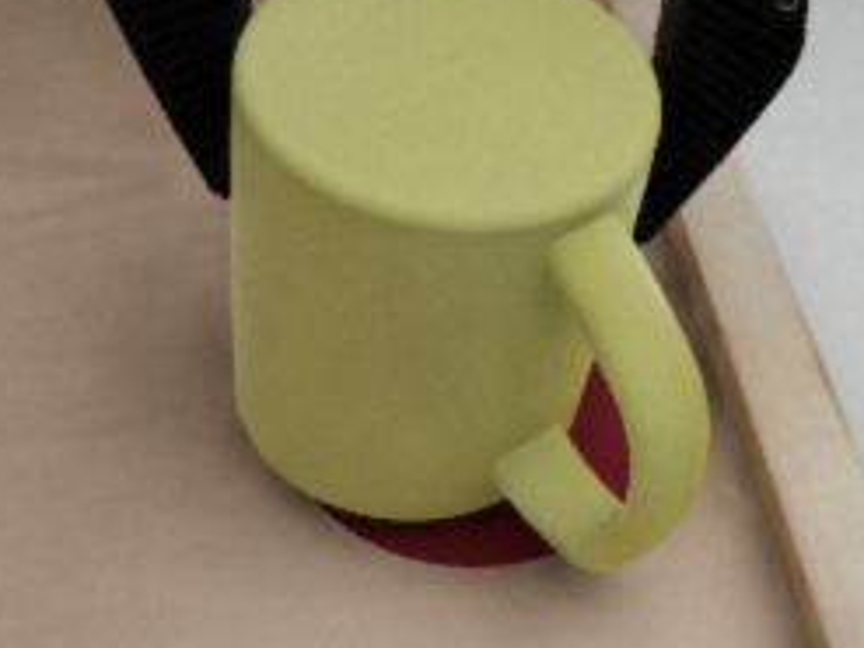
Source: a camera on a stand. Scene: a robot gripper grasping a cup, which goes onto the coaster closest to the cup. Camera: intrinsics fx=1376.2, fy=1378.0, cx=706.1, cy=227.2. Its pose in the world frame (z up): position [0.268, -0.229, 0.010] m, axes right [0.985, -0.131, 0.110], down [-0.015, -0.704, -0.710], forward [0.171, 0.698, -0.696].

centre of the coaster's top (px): (484,397)
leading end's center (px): (411,376)
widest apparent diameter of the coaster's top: 392 px
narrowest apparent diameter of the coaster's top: 305 px
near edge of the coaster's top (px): (493,566)
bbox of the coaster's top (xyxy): [284, 259, 675, 565]
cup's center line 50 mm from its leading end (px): (430,231)
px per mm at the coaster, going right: 4.2
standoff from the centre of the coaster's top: 7.4 mm
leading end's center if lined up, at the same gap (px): (484,378)
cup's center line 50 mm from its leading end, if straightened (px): (402,225)
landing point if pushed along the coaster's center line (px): (412,396)
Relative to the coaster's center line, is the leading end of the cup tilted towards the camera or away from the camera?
away
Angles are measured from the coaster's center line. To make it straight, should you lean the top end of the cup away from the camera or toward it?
away
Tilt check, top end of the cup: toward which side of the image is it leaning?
Right
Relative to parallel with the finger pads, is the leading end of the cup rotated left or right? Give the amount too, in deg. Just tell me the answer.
right, 0.3°
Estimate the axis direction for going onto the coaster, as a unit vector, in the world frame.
[0.00, 0.00, -1.00]
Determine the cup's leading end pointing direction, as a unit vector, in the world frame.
[-0.12, 0.03, -0.99]
